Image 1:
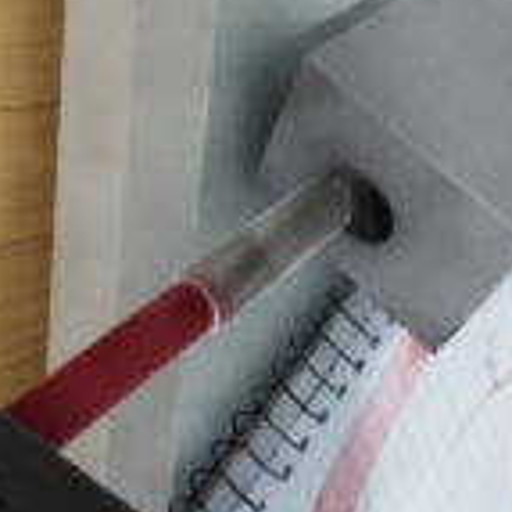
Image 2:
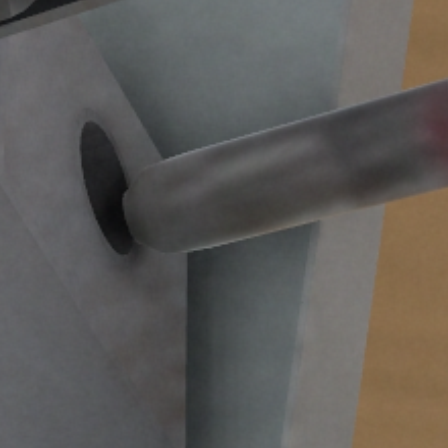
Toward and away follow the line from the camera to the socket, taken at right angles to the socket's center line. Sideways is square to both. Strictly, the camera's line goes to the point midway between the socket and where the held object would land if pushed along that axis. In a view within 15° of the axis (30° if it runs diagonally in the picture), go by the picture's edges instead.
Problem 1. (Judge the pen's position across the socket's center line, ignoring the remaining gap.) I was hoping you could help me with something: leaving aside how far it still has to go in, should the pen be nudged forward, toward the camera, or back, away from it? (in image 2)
forward

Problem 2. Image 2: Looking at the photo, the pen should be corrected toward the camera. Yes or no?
Yes

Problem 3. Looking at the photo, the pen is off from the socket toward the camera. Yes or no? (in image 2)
No

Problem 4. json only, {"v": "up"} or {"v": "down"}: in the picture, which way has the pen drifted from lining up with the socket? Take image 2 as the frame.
{"v": "down"}

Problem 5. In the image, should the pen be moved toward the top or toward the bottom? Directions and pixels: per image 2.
Top
